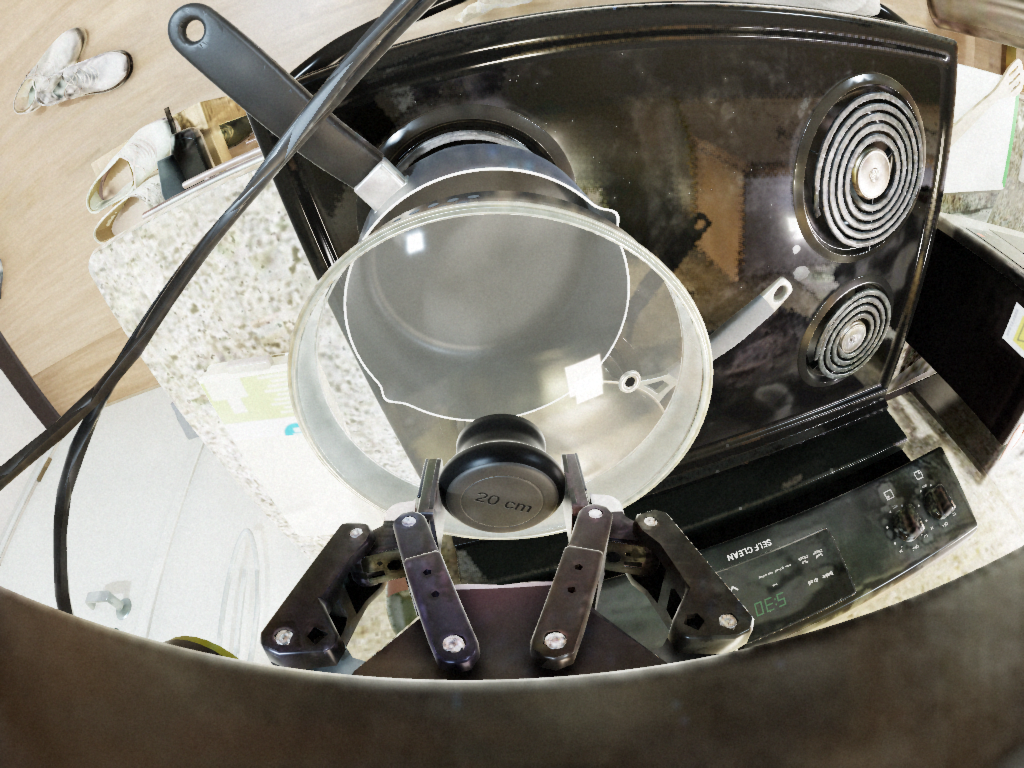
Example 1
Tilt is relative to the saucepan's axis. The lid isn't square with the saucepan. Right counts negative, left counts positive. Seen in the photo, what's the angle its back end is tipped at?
7°

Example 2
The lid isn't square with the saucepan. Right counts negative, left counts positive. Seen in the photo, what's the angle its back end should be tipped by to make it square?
-7°

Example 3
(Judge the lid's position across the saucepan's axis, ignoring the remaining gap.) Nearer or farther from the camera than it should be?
nearer

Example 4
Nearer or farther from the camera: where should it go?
farther

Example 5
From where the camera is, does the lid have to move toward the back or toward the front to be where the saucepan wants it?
back

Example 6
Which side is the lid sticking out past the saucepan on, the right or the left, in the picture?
left

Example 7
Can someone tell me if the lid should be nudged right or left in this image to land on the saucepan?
It should be nudged right.

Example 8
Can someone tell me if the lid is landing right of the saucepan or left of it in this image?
It's landing left of it.

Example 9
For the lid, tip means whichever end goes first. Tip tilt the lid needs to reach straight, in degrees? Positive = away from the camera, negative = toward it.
-4°
